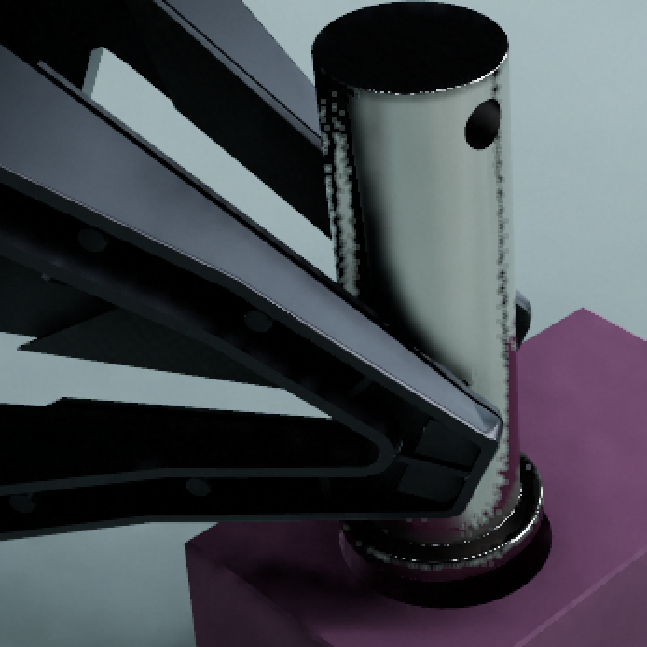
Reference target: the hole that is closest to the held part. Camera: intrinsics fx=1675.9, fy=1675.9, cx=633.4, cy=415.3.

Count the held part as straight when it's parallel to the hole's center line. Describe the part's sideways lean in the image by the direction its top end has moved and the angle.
Left, 3°

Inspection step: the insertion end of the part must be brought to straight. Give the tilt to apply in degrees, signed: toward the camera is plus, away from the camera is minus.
2°

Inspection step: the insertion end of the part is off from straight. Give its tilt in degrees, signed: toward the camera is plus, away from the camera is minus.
-2°

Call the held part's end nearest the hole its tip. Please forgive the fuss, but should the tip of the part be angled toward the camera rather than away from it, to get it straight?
Yes

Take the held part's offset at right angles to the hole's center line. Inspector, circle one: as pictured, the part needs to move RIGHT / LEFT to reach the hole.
Right
